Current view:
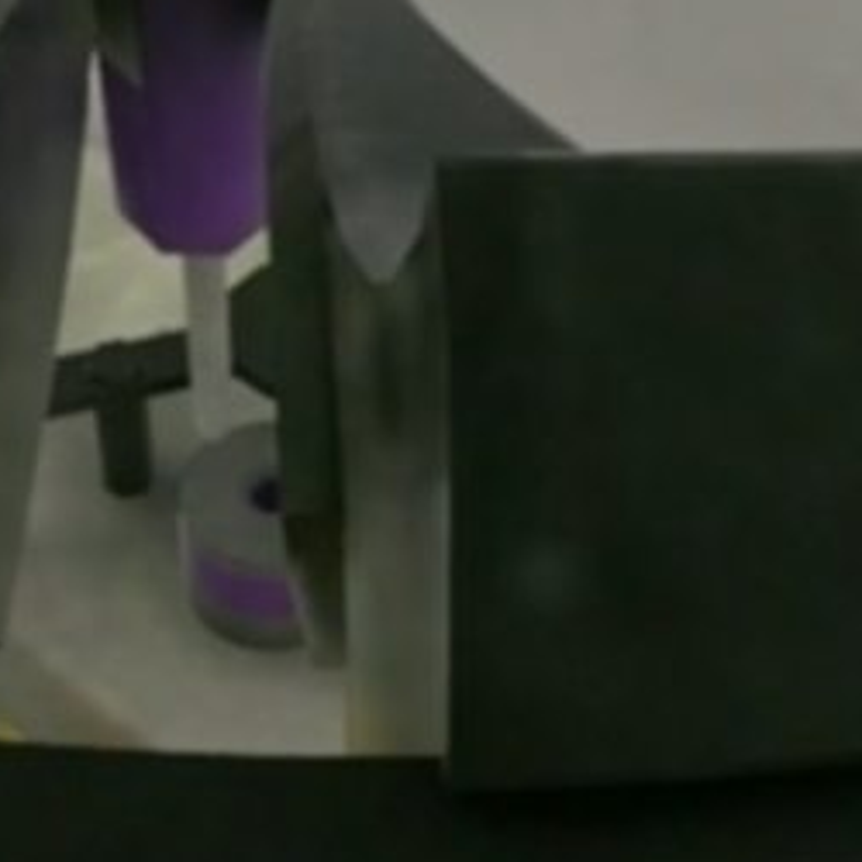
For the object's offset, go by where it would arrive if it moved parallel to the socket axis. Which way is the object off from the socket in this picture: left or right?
left

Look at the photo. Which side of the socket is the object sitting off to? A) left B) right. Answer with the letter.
A

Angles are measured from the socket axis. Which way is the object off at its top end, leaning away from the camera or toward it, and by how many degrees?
Toward the camera, 18°
